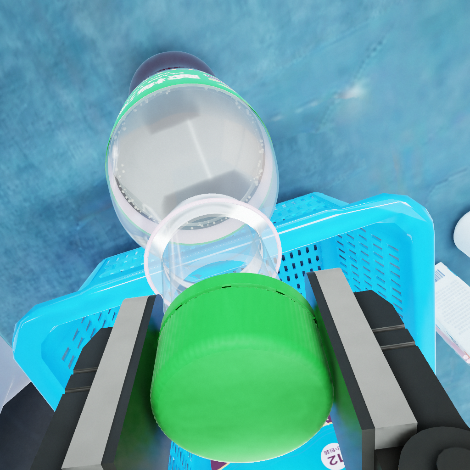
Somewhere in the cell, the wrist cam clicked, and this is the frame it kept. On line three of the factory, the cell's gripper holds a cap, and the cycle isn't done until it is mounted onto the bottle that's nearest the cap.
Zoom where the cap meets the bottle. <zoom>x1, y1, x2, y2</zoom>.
<zoom>140, 160, 410, 430</zoom>
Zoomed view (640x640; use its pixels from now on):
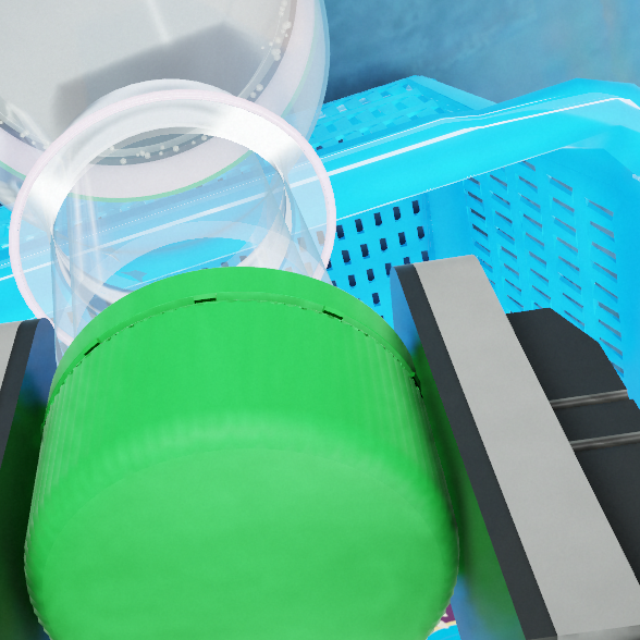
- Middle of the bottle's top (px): [201, 344]
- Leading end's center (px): [235, 419]
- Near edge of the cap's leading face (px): [199, 268]
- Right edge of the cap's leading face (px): [421, 390]
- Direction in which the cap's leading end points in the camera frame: [-0.02, -0.49, 0.87]
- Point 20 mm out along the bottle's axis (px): [245, 526]
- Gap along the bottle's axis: 6 mm
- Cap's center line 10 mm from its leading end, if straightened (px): [260, 513]
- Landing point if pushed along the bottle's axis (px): [222, 369]

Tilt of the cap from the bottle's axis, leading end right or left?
Right

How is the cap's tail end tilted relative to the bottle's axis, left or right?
Left

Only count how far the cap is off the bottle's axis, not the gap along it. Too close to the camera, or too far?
Too far.
